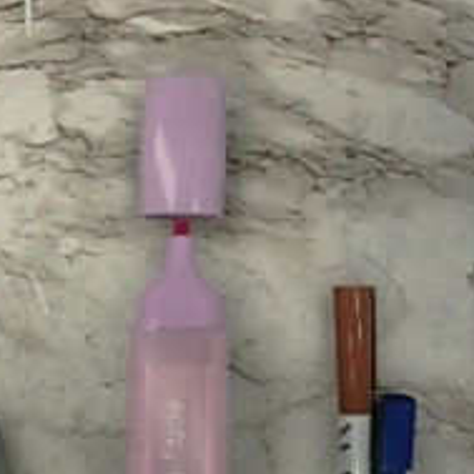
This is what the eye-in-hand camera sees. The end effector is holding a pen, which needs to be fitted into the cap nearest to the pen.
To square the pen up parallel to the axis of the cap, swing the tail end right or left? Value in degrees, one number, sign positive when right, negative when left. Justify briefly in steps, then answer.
Leading end at (181, 219)
50 mm back along its center line: (178, 403)
If it were straight, that would be at (179, 399)
The difference has a component of 0.9 px left
At about 3.71 px/mm, that's 0.9 / 3.71 = 0.2 mm
Its tail end leans asin(0.2 / 50) = 0° that way
=> 0
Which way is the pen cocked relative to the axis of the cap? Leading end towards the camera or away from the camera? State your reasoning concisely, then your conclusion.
If it were straight, the pen would be seen about 83° from end-on
It's seen about 71° from end-on
Its tail end leans 83 - 71 = 12° towards the camera, so its leading end points away from the camera
=> away
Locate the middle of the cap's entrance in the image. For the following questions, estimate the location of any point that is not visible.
(181, 216)
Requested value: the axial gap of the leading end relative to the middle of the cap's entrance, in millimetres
2.5
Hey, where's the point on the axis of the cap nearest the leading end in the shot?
(181, 225)
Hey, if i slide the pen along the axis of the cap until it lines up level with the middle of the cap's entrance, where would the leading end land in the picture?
(182, 210)
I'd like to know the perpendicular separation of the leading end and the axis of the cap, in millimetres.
14.1
